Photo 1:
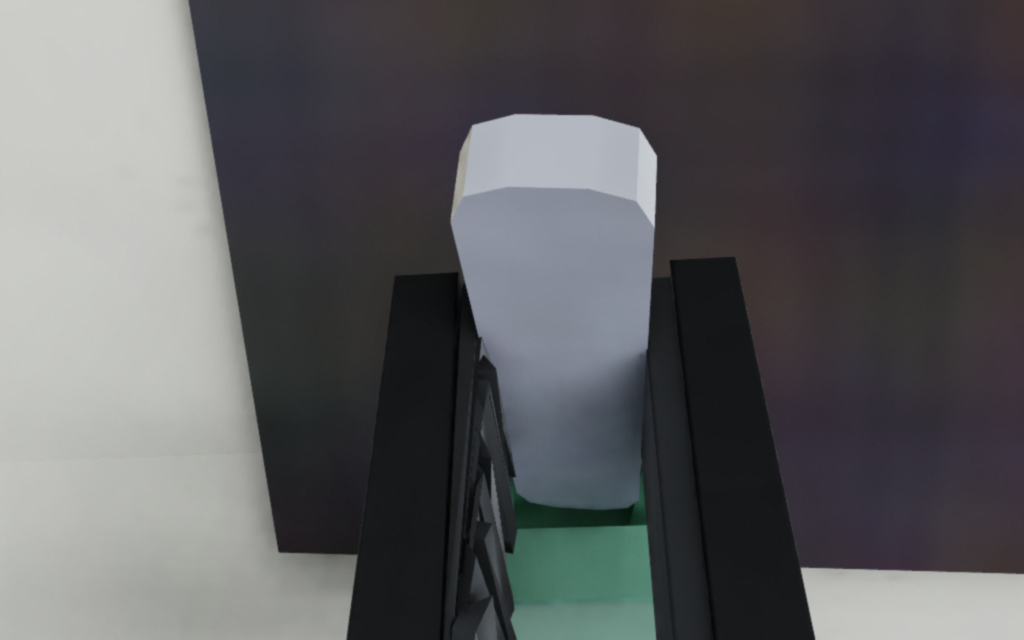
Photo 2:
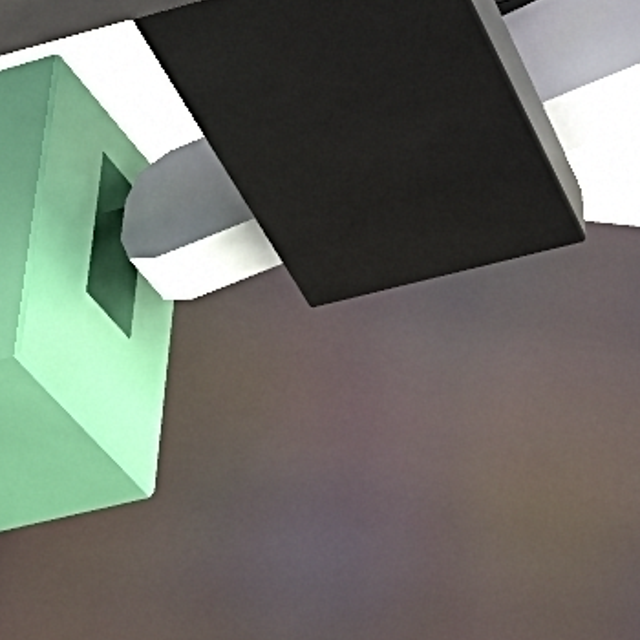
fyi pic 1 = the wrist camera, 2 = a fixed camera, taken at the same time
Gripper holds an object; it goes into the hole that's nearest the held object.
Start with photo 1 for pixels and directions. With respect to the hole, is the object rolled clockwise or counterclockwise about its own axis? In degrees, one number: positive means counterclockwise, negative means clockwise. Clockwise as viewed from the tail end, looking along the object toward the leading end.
-7.0

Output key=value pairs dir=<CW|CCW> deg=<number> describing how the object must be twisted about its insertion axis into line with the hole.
dir=CCW deg=7.0

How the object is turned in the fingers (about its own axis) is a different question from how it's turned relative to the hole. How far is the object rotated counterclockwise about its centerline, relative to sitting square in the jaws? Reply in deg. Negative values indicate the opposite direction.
-5.8

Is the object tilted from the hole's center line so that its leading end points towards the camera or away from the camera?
Away

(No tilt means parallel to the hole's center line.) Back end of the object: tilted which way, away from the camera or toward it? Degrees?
Toward the camera, 5.1°

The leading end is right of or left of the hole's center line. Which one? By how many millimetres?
Left, 0.3 mm

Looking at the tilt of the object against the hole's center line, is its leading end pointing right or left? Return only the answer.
Right
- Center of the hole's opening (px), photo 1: (580, 495)
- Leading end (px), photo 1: (580, 484)
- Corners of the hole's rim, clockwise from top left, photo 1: (512, 466), (644, 462), (650, 525), (514, 529)
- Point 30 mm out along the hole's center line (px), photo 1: (593, 390)
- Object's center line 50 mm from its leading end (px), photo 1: (564, 309)
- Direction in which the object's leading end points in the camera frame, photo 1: [0.08, 0.47, 0.88]
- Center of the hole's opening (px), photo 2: (116, 245)
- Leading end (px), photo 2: (140, 240)
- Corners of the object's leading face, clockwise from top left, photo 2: (128, 176), (163, 217), (153, 304), (117, 263)
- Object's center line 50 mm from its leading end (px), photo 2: (564, 68)
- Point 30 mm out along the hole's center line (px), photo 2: (372, 176)
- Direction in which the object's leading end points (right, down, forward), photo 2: [-0.85, 0.31, 0.42]
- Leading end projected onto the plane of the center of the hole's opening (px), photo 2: (118, 246)
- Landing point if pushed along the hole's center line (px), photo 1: (579, 492)

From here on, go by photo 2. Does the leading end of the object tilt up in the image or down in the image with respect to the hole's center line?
Down

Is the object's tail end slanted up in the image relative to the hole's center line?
Yes
